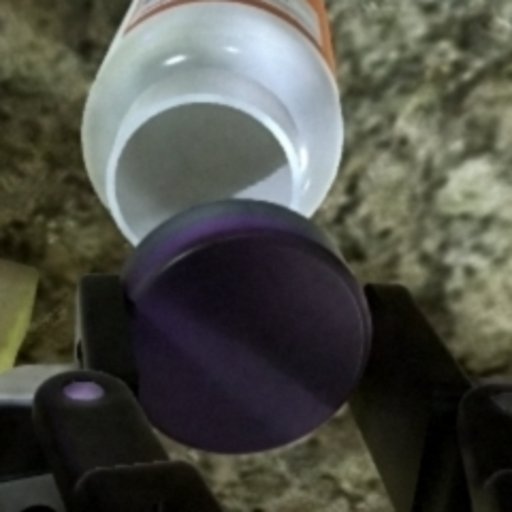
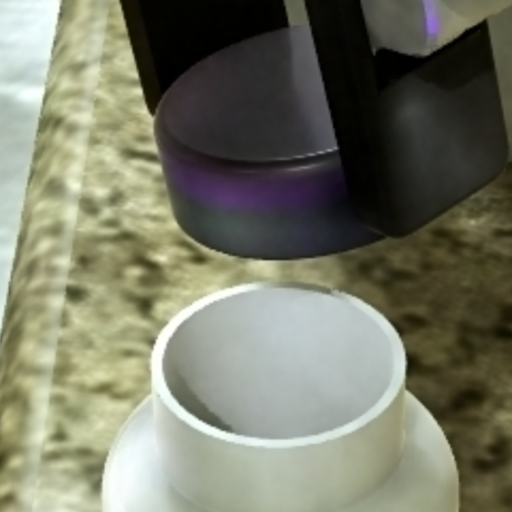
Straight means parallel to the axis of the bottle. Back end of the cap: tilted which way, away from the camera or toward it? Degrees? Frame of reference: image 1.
Toward the camera, 4.0°

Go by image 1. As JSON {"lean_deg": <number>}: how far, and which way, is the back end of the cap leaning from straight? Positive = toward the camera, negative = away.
{"lean_deg": 4.0}

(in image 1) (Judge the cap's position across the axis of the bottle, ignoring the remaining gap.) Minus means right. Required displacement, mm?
7.0 mm

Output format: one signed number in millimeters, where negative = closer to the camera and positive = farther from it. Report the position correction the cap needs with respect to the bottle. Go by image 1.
-12.8

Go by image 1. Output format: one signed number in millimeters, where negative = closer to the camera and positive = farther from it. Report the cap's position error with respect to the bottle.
12.8

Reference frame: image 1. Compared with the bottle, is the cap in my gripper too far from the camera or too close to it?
It's too far from the camera.

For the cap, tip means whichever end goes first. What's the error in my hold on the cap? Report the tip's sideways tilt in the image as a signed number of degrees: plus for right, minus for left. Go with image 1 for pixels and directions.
-11.0°
